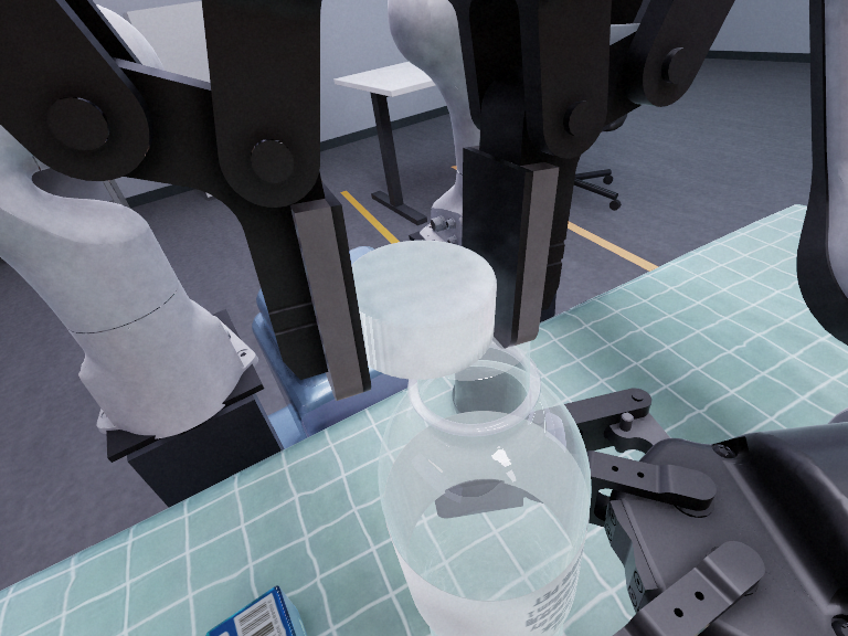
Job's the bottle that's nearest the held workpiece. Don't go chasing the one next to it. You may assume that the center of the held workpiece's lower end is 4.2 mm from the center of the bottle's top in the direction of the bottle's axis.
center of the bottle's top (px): [469, 337]
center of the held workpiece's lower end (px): [421, 329]
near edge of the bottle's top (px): [477, 380]
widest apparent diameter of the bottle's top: 121 px
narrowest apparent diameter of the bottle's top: 78 px
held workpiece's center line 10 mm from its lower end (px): [419, 289]
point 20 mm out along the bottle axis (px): [462, 257]
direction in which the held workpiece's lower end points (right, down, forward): [0.03, 0.79, 0.61]
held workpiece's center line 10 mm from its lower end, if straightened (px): [414, 290]
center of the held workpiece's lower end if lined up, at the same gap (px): [467, 322]
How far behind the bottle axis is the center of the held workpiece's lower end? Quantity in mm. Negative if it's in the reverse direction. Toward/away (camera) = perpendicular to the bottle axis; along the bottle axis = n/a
0
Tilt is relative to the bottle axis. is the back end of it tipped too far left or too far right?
right
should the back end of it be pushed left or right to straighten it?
left
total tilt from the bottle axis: 5.6 degrees
